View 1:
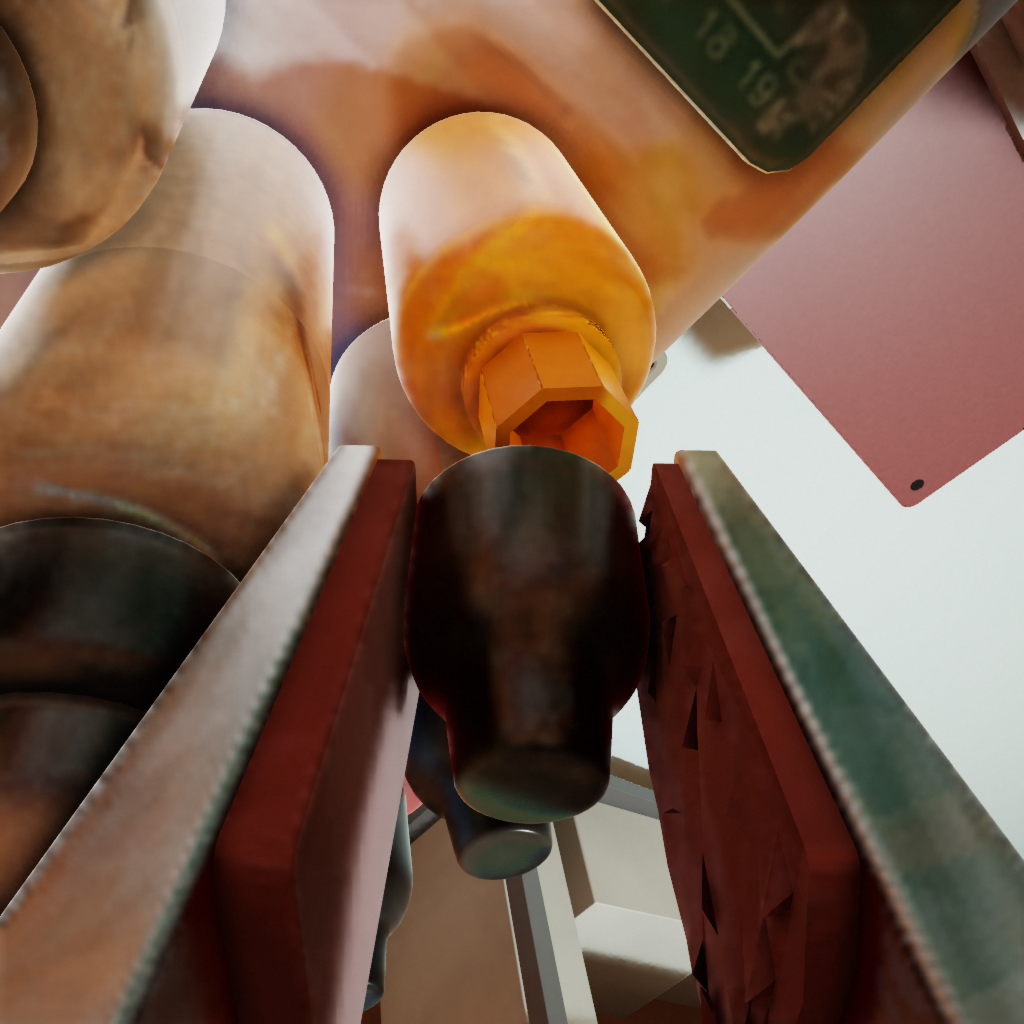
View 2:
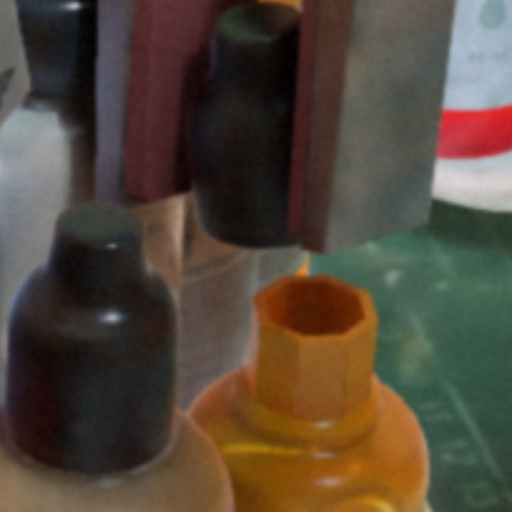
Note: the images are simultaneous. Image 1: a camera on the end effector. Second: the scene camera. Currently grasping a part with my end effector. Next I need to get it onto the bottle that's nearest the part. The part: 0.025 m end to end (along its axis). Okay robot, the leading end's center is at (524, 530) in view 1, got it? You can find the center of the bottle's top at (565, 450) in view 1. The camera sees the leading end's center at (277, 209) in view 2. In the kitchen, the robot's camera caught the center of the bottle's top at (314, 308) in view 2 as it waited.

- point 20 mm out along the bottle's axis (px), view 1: (618, 592)
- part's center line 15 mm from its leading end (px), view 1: (525, 668)
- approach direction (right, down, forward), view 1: [-0.16, -0.62, 0.76]
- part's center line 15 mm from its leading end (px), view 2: (264, 94)
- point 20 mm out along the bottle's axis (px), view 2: (327, 161)
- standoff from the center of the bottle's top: 11 mm
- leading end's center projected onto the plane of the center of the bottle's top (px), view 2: (271, 290)
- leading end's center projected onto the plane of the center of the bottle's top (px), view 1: (503, 456)

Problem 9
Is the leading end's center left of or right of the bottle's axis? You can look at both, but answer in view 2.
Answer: left

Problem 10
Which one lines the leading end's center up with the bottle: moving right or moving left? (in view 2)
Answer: right

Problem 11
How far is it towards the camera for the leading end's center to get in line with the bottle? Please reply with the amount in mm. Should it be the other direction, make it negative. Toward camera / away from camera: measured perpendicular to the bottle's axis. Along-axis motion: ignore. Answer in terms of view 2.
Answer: 3

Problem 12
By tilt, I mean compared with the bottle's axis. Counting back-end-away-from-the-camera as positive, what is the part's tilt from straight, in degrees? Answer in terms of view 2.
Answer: 2.6 degrees

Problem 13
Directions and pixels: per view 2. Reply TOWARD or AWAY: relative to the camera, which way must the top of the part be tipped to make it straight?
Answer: TOWARD

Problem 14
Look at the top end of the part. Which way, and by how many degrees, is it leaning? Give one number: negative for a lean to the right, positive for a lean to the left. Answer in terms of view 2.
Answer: +9.6°

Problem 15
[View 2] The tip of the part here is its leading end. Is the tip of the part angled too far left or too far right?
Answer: Too far right
